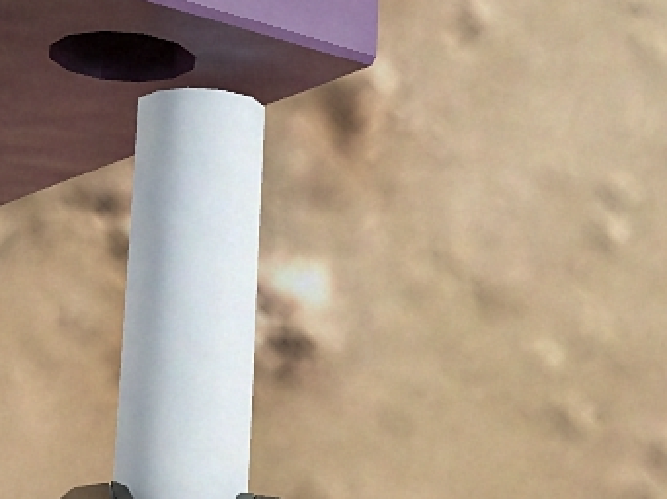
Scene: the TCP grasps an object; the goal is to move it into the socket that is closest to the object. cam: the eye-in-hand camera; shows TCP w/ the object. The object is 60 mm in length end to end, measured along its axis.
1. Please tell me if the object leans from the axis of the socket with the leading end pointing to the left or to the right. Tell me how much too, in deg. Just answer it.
0 degrees

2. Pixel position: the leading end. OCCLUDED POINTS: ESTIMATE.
(200, 108)

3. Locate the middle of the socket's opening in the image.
(121, 57)

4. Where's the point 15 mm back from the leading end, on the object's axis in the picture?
(187, 347)

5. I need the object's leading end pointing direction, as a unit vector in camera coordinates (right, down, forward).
[0.07, -0.97, 0.25]

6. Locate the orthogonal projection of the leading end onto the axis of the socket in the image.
(118, 100)

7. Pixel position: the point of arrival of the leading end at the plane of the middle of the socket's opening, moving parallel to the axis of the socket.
(203, 64)
